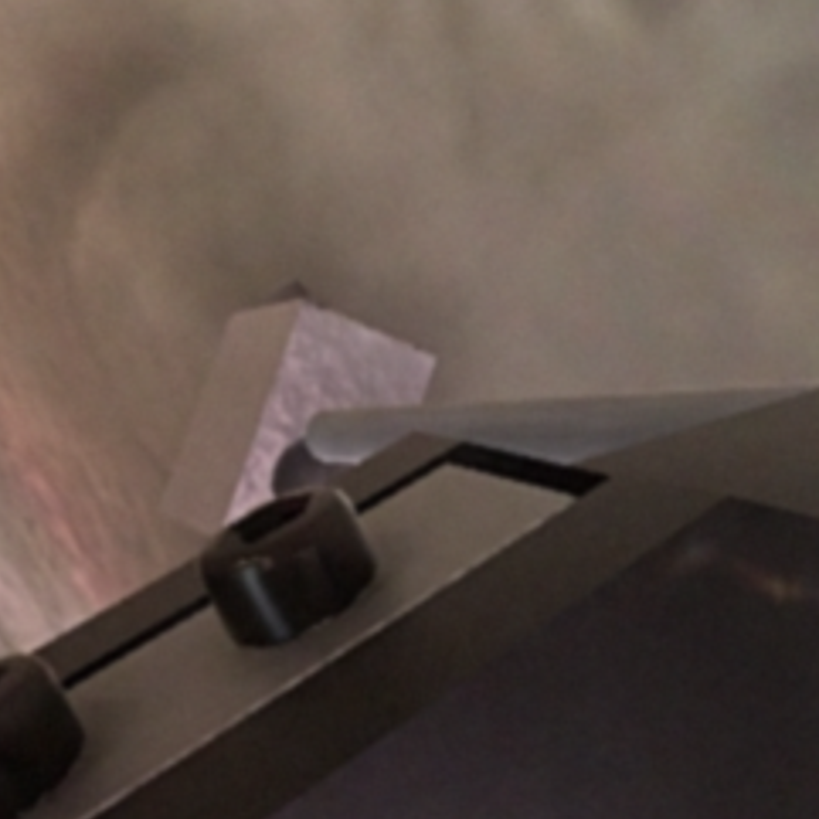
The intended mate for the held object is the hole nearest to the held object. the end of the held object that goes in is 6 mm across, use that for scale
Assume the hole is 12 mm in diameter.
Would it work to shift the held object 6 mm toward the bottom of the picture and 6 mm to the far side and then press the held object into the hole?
No. Swing the held object's tail end 4° toward the bottom of the picture and 6° to the near side, pivoting on its leading end. Then make that move, and guide it straight in.
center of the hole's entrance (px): (314, 481)
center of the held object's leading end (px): (323, 435)
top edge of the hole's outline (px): (322, 436)
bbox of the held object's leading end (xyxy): [300, 409, 345, 460]
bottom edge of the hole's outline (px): (306, 527)
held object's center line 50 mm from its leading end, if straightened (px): (577, 463)
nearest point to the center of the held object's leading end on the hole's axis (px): (360, 492)
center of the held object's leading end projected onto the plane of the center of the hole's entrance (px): (280, 430)
